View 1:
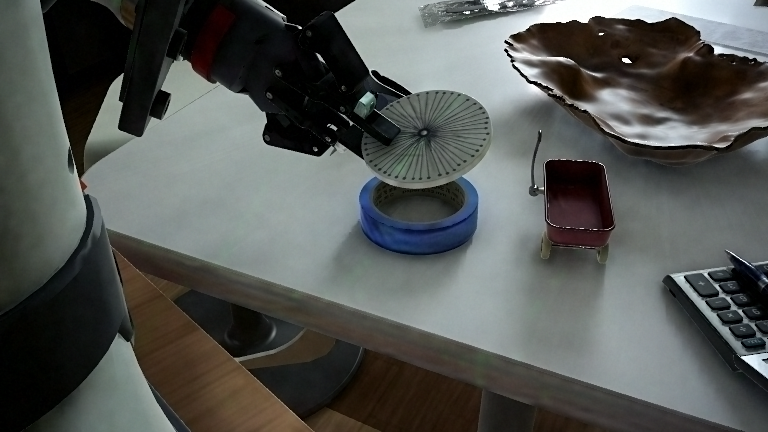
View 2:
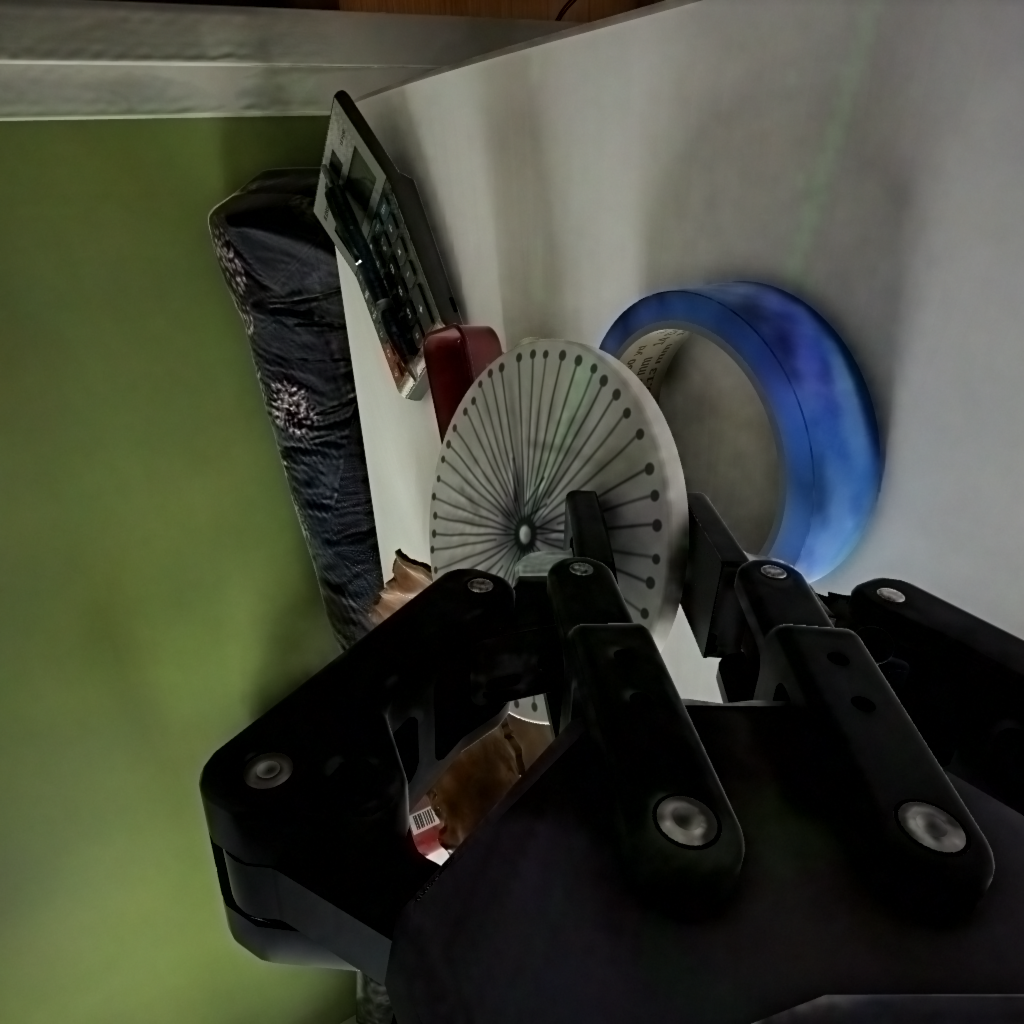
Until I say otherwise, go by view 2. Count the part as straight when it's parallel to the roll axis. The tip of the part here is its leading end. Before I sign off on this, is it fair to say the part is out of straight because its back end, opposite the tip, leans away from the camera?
No

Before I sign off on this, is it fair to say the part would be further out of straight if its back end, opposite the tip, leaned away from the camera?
No

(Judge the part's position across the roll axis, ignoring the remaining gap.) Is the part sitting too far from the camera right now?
Yes

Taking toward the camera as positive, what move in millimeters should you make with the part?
8 mm

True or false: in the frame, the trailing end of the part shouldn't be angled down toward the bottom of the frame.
False

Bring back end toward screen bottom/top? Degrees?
Toward screen bottom, 14°

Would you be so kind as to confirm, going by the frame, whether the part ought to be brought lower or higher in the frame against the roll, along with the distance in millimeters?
Higher, 9 mm

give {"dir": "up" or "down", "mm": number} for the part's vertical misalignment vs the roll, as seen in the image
{"dir": "down", "mm": 9}
